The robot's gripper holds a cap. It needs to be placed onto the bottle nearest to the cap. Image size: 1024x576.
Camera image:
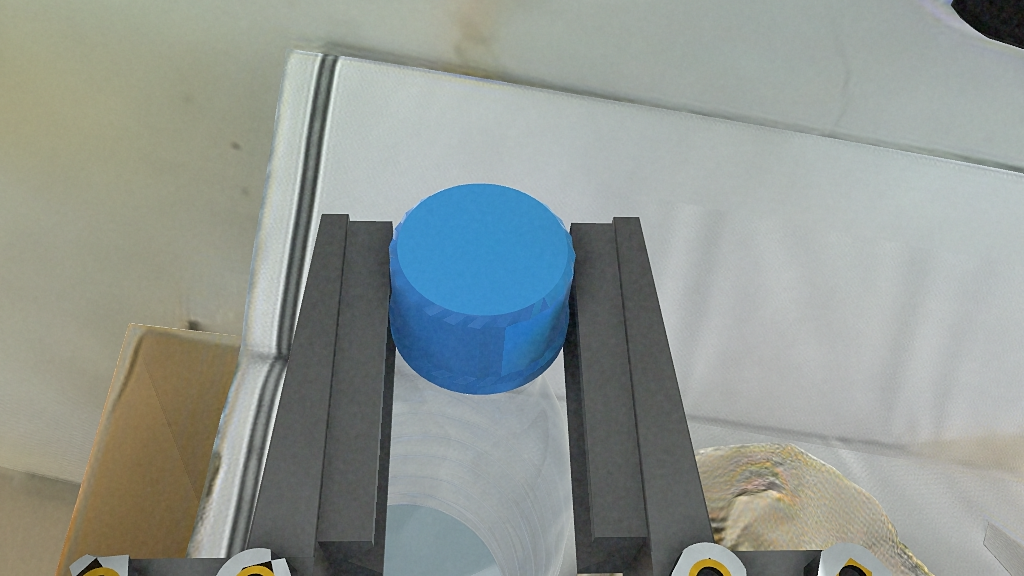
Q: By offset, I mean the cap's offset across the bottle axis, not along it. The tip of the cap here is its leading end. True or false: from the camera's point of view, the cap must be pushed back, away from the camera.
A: True
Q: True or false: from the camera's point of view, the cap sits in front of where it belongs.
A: True
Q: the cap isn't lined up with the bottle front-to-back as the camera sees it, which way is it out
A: forward, toward the camera
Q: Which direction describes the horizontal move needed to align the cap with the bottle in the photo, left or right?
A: Right
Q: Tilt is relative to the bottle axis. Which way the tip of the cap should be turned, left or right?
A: It should be turned to the left.
